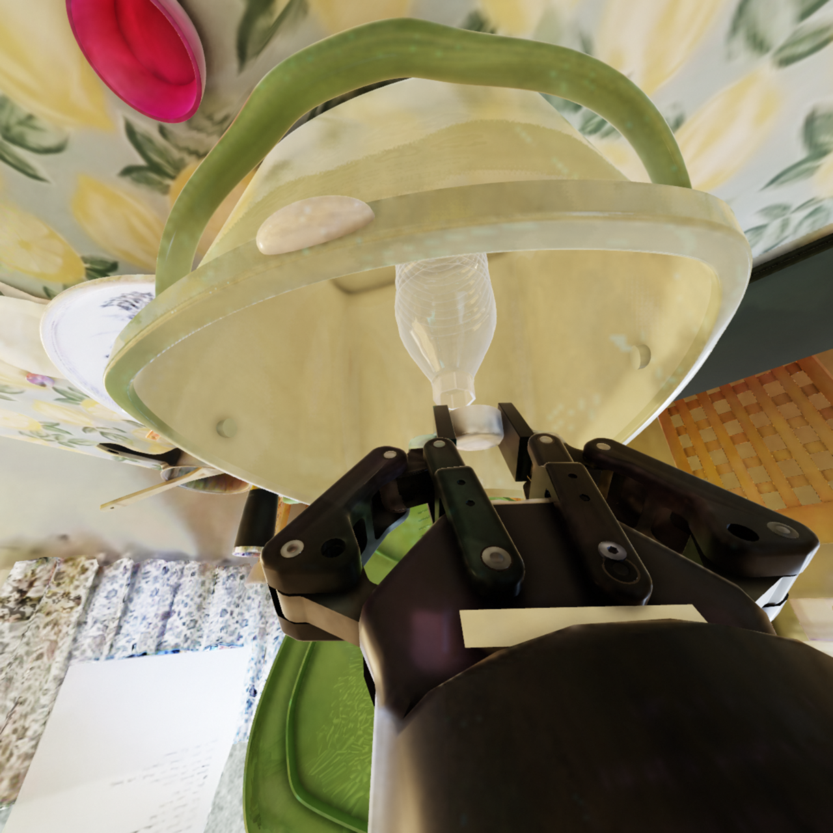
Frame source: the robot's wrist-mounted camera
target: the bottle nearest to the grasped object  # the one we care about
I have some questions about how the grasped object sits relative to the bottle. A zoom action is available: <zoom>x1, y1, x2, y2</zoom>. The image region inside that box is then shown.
<zoom>390, 330, 530, 470</zoom>
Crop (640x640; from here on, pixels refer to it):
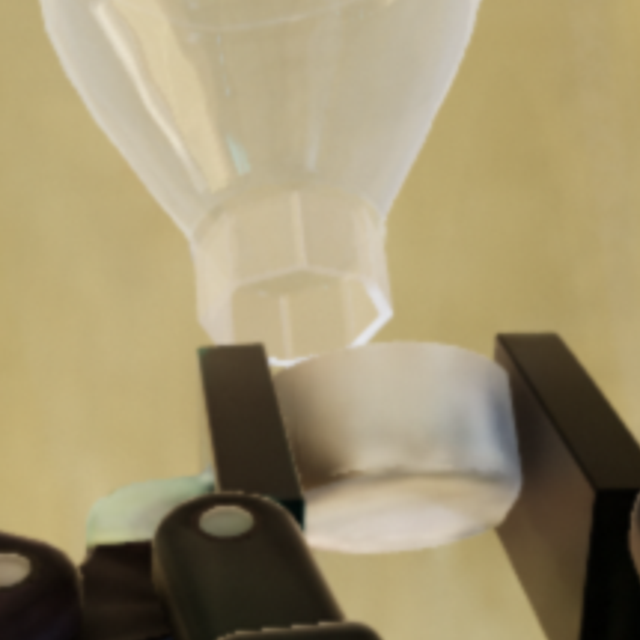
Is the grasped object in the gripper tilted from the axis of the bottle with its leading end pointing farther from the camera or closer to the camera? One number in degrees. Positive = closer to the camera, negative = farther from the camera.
6
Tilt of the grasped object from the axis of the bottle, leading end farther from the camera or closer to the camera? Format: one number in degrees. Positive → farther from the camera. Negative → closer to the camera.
-6
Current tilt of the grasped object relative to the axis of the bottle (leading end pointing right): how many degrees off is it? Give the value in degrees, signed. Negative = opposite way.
1
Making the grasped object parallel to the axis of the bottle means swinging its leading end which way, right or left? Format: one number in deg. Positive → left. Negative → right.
1
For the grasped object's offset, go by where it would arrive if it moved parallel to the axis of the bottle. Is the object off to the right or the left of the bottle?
It's off to the right.
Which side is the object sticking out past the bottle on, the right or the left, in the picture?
right
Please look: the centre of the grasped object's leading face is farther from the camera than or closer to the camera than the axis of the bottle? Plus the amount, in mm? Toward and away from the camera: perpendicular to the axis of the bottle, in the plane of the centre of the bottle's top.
closer, 9.4 mm
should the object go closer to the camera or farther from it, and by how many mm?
farther from the camera, 9.4 mm
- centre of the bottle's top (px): [295, 317]
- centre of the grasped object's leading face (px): [378, 392]
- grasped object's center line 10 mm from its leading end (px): [387, 479]
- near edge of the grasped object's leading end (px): [375, 337]
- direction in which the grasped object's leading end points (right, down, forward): [-0.03, -0.92, 0.40]
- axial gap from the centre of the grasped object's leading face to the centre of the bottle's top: 16.6 mm
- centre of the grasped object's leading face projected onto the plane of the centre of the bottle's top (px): [362, 265]
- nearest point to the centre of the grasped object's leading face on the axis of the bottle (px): [307, 440]
